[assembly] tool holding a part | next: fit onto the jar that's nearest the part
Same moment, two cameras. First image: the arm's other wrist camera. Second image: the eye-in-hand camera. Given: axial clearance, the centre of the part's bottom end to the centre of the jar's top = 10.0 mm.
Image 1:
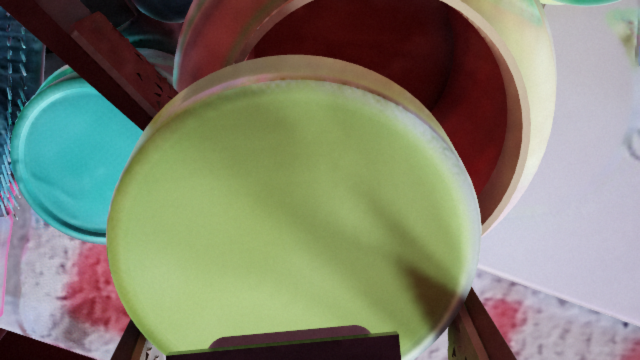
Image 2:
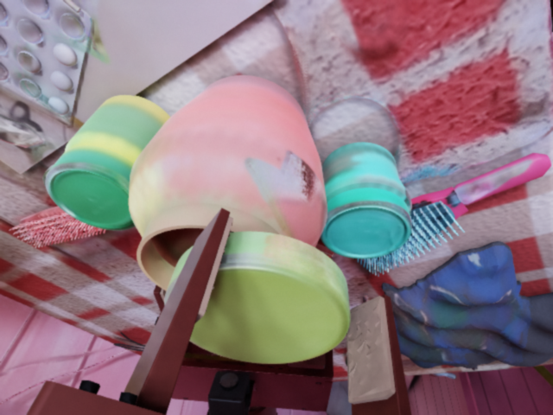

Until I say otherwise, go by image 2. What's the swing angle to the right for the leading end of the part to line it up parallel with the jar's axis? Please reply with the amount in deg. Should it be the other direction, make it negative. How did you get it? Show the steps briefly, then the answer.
Leading end at (260, 292)
10 mm back along its center line: (257, 310)
If it were straight, that would be at (257, 312)
The difference has a component of 0.1 px to the left
At about 2.14 px/mm, that's 0.1 / 2.14 = 0.0 mm
Its back end leans asin(0.0 / 10) = 0° that way
Final answer: 0
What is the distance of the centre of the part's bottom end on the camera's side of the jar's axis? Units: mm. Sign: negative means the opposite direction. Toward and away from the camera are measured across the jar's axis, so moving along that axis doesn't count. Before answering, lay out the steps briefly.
Image 2: leading end at (260, 292), jar at (213, 273)
Image 1: leading end at (295, 223), jar at (372, 141)
Let g be the gap along the axis, d the offset away from image 2's camera, and s the offset to the right in image 2
s ≈ 25.1 mm
In image 2 it looks 4.0 mm out along the axis: 0.87 g + 0.49 d - 0.04 s = 4.0
In image 1 it looks 15.5 mm out along the axis: 0.3 g - 0.93 d + 0.22 s = 15.5
Solving: g = 10.0 mm, d = -7.5 mm
Final answer: 7.5
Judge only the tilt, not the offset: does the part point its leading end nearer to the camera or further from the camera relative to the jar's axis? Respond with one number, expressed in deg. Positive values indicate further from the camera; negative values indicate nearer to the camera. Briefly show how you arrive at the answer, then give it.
If it were straight, the part would be seen about 62° from end-on
It's seen about 56° from end-on
Its back end leans 62 - 56 = 6° nearer to the camera, so its leading end points further from the camera
Final answer: 6
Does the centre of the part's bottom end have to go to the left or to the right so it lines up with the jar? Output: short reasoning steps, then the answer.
Leading end at (260, 292), jar at (213, 273)
Gap along the axis ≈ 10.0 mm
Pushed straight on, it lands at (262, 275)
Its miss has a component of 49.0 px to the right
Scale that way ≈ 1.95 px/mm
Offset = 49.0 / 1.95 = 25.1 mm
Final answer: Left
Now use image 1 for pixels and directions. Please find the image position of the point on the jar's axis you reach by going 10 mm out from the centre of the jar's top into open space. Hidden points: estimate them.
(375, 153)
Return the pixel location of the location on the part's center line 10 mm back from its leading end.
(296, 245)
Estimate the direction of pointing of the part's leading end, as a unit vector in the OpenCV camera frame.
[-0.05, -0.44, 0.90]
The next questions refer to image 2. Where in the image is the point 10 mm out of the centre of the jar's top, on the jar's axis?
(208, 290)
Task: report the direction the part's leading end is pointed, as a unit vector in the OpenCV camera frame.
[0.08, -0.65, 0.76]
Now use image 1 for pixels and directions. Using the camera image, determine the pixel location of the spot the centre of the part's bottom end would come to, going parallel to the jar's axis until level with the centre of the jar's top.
(297, 207)
